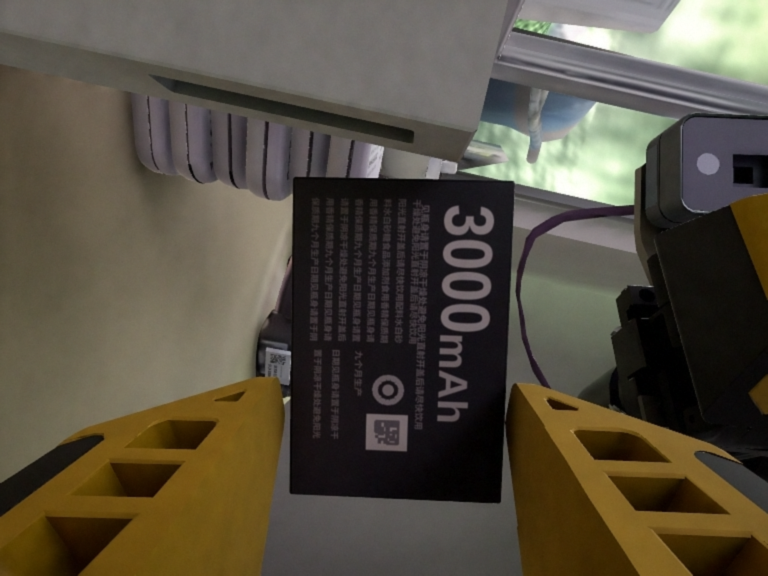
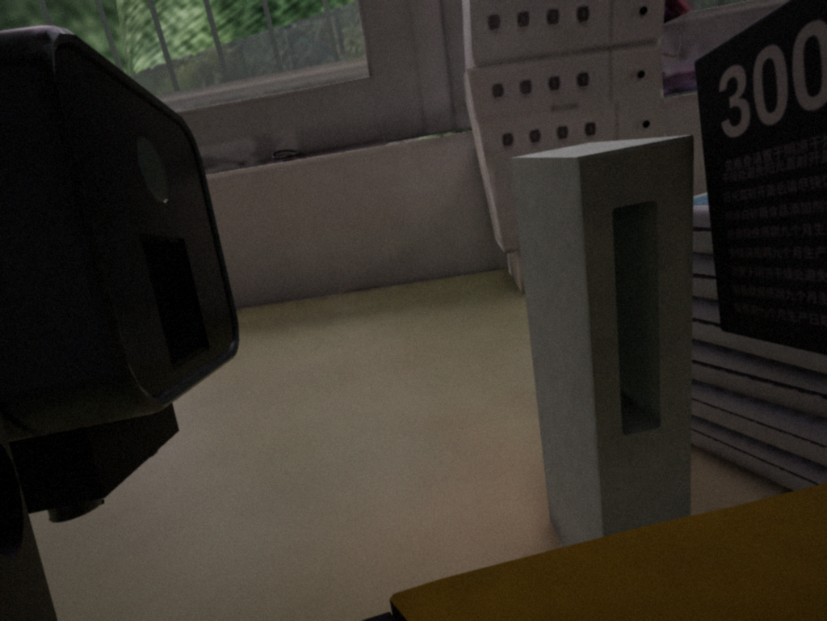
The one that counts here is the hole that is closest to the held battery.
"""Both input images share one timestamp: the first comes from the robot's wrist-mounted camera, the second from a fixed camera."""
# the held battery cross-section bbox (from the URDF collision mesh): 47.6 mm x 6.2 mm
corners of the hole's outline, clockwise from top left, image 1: [145, 73], [414, 130], [413, 144], [171, 92]
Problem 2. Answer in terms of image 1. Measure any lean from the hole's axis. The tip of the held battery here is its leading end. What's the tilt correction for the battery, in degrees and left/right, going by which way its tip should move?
11° right
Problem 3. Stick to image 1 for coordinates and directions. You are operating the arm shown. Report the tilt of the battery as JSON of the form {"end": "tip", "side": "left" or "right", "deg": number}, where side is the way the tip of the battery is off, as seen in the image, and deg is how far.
{"end": "tip", "side": "left", "deg": 11}
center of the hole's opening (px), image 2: [638, 327]
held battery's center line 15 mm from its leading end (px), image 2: [794, 185]
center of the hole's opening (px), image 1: [285, 110]
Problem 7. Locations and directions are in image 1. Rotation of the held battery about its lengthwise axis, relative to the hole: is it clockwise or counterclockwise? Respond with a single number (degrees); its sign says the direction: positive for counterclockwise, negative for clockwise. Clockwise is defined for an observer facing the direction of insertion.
-1
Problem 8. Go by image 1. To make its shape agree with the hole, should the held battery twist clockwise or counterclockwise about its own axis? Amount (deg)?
counterclockwise, 1 degree
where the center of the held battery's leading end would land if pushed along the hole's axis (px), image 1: [408, 153]
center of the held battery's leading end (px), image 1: [403, 180]
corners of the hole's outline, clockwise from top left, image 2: [612, 208], [657, 199], [660, 427], [622, 435]
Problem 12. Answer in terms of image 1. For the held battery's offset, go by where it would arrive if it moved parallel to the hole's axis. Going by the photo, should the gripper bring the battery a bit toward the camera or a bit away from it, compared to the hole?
A bit toward the camera, 8.2 mm.
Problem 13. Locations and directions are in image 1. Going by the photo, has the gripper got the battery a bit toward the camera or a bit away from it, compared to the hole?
A bit away from the camera, 8.2 mm.
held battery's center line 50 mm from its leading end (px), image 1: [396, 403]
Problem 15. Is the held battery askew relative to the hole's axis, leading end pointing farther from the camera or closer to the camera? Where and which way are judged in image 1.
farther
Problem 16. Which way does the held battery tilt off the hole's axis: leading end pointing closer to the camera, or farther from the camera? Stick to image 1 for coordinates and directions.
farther
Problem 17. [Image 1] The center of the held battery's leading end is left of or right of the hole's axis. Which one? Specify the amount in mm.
right, 26.2 mm
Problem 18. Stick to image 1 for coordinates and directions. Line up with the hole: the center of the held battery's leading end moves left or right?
left
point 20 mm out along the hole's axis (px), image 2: [703, 368]
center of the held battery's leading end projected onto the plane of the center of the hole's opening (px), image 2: [701, 195]
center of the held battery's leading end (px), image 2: [722, 197]
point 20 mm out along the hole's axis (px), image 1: [264, 213]
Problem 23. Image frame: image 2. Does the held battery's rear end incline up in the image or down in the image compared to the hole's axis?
up
